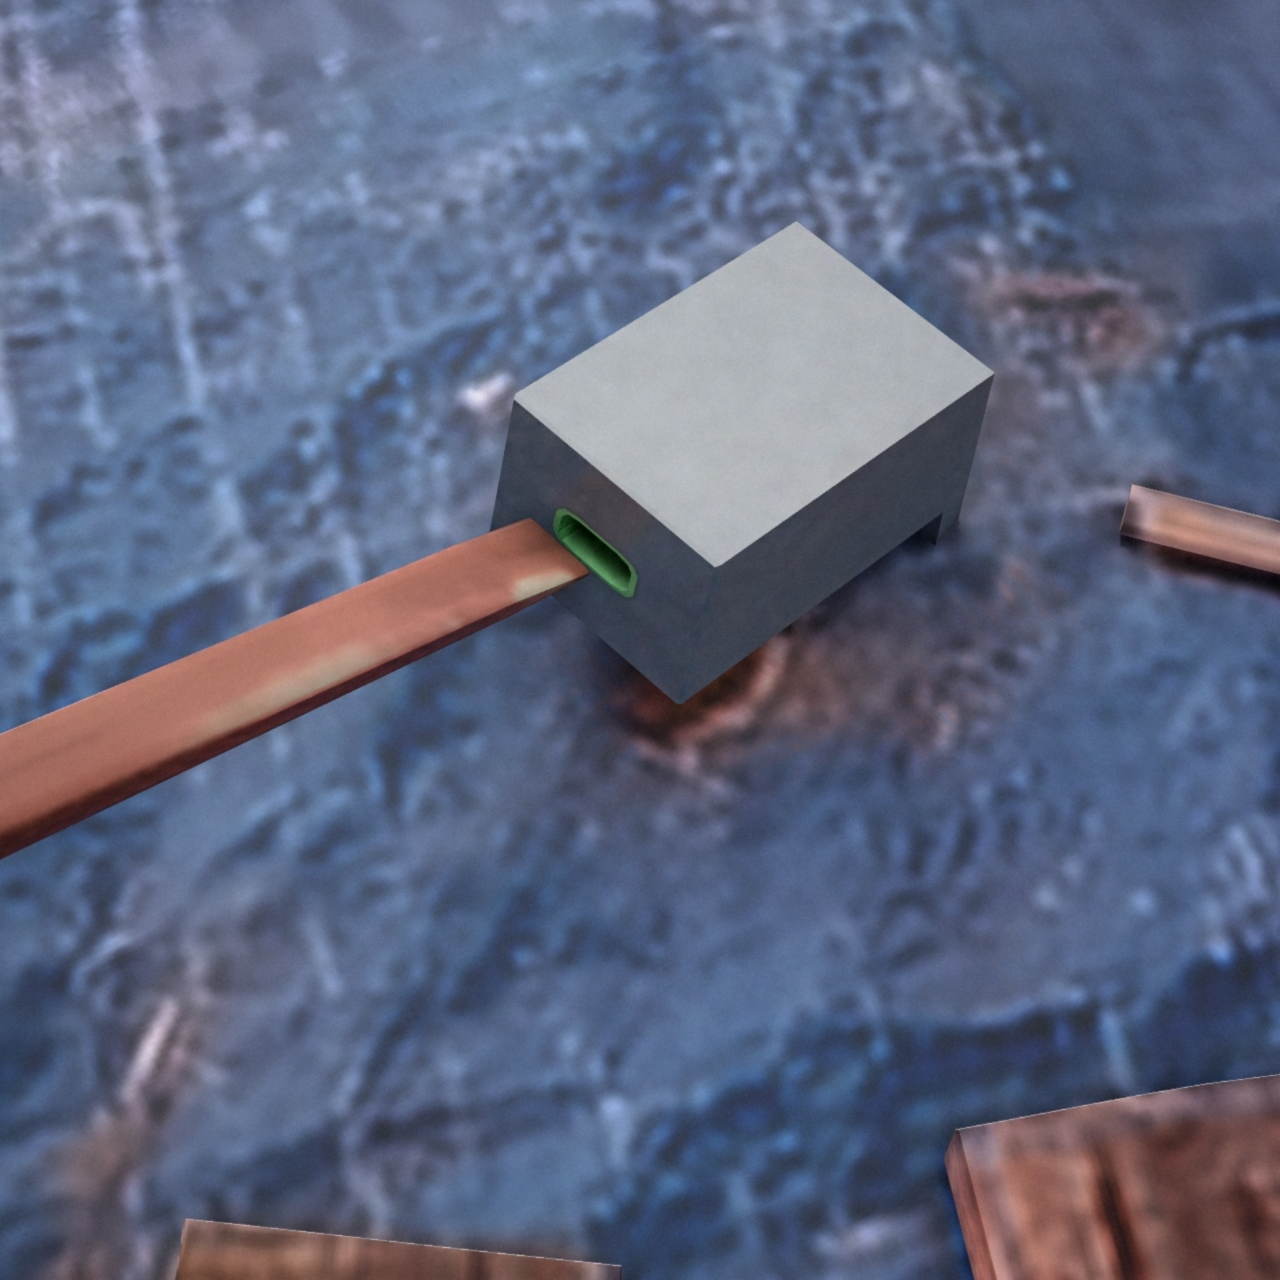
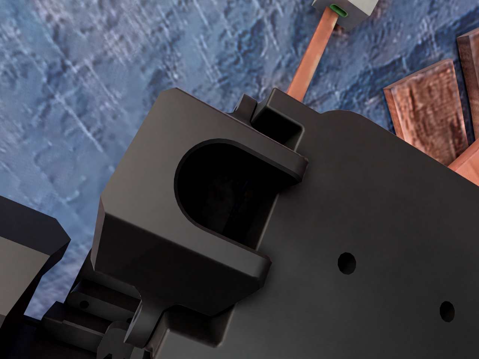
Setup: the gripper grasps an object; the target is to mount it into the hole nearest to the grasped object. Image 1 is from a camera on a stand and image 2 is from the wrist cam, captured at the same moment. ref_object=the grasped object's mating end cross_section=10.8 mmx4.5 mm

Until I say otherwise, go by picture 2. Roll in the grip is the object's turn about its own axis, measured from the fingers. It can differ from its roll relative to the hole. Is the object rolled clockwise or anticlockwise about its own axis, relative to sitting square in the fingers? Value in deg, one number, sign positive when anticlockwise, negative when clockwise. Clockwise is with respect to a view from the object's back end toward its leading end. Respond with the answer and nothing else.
-2
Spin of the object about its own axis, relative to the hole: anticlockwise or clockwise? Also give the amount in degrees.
Clockwise, 2°
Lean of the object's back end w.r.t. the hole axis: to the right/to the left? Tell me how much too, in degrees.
Right, 3°
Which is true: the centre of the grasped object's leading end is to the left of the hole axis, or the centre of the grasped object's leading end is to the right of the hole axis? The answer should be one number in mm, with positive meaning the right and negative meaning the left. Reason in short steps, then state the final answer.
Leading end at (332, 11), hole at (338, 10)
Gap along the axis ≈ 2.4 mm
Pushed straight in, it lands at (334, 7)
Its miss has a component of 5.2 px to the left
Scale that way ≈ 1.48 px/mm
Offset = 5.2 / 1.48 = 3.5 mm
Answer: -3.5
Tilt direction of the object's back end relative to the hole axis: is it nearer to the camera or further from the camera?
Nearer
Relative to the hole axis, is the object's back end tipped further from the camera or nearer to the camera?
Nearer
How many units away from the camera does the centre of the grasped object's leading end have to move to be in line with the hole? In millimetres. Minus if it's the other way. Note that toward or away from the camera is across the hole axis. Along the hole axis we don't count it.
+0.3
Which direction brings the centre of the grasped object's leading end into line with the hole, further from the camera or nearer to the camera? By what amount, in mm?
Further, 0.3 mm
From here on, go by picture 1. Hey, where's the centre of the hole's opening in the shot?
(594, 552)
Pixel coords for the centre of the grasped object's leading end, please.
(559, 546)
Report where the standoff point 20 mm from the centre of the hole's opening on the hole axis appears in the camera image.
(472, 634)
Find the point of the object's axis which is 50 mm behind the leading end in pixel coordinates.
(250, 682)
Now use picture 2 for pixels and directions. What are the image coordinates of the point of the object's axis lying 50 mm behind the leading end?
(305, 69)
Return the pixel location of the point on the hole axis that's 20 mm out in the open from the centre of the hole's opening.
(324, 37)
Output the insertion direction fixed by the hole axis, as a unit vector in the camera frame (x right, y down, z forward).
[0.47, -0.88, -0.03]
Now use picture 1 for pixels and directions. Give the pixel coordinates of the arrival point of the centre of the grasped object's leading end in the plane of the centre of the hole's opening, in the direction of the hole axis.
(573, 536)
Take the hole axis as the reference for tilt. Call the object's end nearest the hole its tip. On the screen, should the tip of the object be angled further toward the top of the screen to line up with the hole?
Yes
